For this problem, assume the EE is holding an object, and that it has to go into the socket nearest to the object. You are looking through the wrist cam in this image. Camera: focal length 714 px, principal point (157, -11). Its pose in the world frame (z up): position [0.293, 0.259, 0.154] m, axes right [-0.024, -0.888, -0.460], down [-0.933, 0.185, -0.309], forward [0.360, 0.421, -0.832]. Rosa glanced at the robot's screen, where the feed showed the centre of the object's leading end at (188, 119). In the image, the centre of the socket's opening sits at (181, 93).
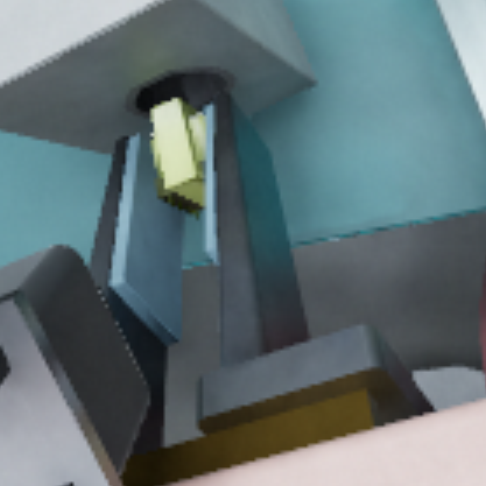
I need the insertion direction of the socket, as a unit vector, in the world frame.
[0.96, 0.29, 0.00]
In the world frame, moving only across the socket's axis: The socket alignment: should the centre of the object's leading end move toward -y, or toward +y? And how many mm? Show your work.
Move to the right ≈ 0.2 mm, along [0.27, -0.90, -0.35]
Move further from the camera ≈ -2.9 mm, along [-0.10, 0.34, -0.94]
y: 0.2 × -0.9 + -2.9 × 0.34 = -1.2 mm
Answer: 1.2 mm -y
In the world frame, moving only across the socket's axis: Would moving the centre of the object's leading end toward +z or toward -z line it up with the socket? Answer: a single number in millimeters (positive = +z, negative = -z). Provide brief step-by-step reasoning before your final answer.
Move to the right ≈ 0.2 mm, along [0.27, -0.90, -0.35]
Move further from the camera ≈ -2.9 mm, along [-0.10, 0.34, -0.94]
z: 0.2 × -0.35 + -2.9 × -0.94 = 2.7 mm
Answer: 2.7
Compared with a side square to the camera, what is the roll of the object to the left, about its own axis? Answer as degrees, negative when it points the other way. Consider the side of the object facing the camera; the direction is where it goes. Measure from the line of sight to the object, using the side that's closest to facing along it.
23
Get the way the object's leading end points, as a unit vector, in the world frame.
[0.95, 0.27, -0.18]
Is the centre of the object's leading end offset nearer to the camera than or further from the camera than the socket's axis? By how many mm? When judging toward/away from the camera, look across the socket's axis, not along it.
Can't tell exactly from this view: probably between 6.0 mm nearer and 5.0 mm further. I'd look again from closer, or from another side.
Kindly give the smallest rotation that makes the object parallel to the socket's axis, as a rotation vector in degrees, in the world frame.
[3, -10, 1]
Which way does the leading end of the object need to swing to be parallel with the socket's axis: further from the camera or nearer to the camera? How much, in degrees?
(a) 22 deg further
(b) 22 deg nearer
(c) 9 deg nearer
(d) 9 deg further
c
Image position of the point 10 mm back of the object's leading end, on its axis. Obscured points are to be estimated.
(197, 155)
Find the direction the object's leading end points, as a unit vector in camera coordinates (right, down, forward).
[-0.17, -0.78, 0.60]
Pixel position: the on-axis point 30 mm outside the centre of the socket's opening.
(219, 210)
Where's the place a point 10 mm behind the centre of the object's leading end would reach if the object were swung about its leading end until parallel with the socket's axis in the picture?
(201, 156)
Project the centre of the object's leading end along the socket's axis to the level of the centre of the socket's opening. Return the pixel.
(181, 97)
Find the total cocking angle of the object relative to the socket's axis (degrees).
11
